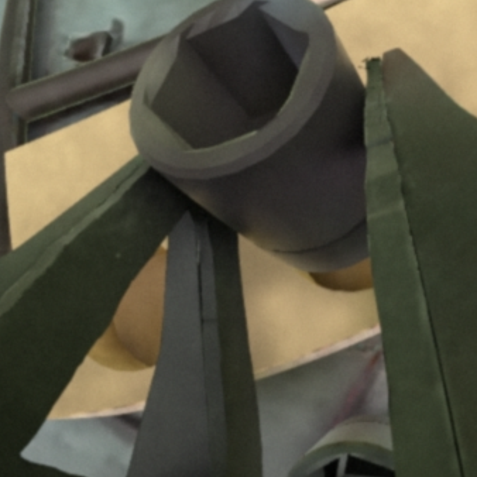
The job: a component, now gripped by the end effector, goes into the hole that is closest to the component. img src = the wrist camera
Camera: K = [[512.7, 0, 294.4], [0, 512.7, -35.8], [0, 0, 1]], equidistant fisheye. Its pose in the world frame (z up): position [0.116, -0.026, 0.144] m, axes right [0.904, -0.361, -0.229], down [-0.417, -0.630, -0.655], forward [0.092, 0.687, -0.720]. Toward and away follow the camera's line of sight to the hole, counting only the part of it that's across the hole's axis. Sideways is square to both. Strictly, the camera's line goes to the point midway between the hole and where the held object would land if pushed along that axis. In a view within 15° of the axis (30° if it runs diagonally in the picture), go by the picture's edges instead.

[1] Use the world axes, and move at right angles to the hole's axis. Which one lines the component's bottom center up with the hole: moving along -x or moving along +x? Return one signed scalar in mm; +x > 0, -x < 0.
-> 1.4
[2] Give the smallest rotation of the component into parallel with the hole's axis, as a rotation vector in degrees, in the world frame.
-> [11, 6, 0]
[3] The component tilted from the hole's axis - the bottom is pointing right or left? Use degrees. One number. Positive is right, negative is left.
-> 5
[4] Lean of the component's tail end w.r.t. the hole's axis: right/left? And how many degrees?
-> 5° left
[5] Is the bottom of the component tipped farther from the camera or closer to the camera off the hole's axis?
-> closer
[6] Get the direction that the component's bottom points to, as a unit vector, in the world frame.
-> [0.10, -0.20, -0.98]
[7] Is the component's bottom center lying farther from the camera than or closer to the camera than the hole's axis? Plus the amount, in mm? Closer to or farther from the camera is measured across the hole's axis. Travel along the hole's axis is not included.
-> 1.3 mm closer
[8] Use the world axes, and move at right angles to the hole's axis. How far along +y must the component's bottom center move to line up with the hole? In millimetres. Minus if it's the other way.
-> 1.5
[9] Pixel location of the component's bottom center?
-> (329, 196)
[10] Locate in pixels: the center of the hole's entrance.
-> (350, 215)
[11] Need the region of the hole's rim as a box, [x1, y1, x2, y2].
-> [273, 143, 430, 292]
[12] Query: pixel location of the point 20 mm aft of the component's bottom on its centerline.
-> (282, 143)
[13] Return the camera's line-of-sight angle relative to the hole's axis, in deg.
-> 16
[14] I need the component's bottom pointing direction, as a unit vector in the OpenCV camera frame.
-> [0.39, 0.72, 0.58]
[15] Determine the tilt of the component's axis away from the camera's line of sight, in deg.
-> 31
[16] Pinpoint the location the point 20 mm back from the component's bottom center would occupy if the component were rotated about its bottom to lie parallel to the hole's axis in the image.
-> (304, 158)
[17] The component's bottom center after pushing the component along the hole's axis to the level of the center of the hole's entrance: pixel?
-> (347, 223)
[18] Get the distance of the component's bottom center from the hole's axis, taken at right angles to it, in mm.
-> 2.1
